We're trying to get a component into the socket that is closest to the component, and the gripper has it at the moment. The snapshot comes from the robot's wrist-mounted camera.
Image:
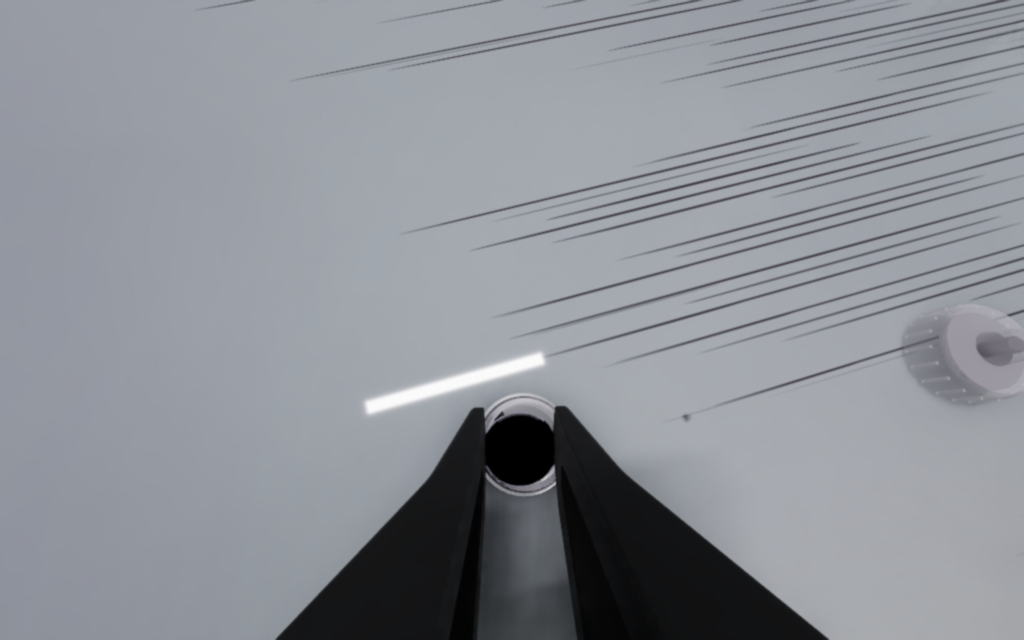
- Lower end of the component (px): x=519, y=446
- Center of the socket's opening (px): x=525, y=443
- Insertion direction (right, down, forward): [-0.03, 0.27, 0.96]
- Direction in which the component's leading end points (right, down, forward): [-0.02, -0.05, 1.00]
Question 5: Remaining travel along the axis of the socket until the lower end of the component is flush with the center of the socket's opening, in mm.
Hard to tell when looking along the axis: roughly 0 to 13 mm. A look from the side would help.
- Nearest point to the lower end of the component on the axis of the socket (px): x=525, y=443
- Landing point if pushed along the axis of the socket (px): x=518, y=445
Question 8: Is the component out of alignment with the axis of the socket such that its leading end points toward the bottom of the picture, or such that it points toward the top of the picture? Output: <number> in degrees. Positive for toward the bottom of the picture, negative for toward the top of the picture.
-19.0
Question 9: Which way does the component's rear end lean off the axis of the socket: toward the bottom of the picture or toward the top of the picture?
Down
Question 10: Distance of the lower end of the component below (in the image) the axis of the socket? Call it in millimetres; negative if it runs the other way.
0.7
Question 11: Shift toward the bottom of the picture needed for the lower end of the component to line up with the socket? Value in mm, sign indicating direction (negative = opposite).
-0.7
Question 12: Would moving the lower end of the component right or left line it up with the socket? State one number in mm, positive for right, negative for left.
1.7
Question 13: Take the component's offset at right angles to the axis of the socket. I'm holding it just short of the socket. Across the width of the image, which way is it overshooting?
To the left.
